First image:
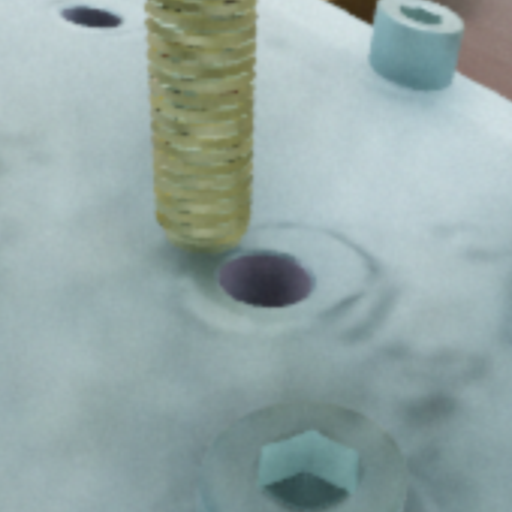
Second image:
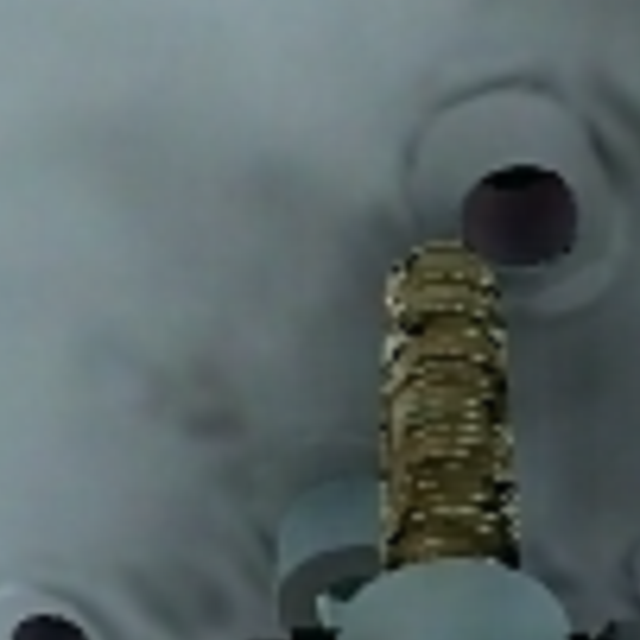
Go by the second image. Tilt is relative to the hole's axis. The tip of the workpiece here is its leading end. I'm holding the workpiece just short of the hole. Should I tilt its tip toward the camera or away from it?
Away from the camera.
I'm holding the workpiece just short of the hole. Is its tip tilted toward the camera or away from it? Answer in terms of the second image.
Toward the camera.
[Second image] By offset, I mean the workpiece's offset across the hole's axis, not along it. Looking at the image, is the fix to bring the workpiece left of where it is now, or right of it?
The fix is to bring it right.
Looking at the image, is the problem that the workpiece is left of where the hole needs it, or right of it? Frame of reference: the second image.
It's left of it.
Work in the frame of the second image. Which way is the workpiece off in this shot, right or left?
It's off to the left.
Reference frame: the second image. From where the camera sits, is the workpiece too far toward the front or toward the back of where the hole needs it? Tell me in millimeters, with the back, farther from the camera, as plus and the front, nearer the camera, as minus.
+3 mm
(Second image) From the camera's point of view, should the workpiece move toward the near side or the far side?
Toward the near side.
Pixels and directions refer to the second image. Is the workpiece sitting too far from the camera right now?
Yes
